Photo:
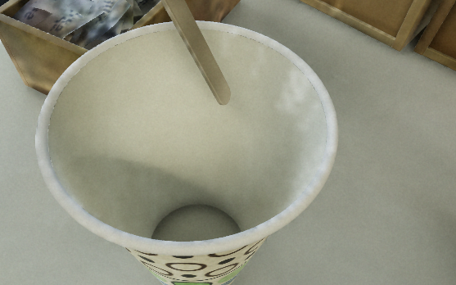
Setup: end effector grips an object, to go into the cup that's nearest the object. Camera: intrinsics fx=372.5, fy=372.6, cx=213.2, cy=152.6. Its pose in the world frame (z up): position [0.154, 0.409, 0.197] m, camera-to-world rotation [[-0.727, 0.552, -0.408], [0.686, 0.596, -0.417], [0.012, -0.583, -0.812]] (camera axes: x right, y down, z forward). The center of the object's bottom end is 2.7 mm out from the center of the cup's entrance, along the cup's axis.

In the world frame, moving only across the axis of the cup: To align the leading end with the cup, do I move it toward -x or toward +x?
+x

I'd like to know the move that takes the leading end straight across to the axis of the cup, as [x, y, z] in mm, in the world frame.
[8.3, -7.5, 0.0]

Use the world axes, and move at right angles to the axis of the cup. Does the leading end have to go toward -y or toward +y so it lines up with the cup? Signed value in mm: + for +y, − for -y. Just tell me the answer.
-7.5

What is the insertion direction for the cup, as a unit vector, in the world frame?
[0.00, 0.00, -1.00]

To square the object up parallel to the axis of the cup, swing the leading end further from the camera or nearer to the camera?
Further

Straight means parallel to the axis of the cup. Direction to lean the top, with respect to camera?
Toward the camera.

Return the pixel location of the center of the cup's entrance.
(188, 108)

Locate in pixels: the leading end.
(227, 101)

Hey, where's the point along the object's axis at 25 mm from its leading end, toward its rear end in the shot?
(187, 27)

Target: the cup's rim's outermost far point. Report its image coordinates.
(192, 23)

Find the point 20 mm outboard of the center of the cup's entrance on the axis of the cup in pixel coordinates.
(185, 54)

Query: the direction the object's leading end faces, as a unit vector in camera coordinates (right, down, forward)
[0.41, 0.64, 0.65]

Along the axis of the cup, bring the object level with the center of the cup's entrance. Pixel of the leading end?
(226, 108)

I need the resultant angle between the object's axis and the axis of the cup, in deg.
27 deg
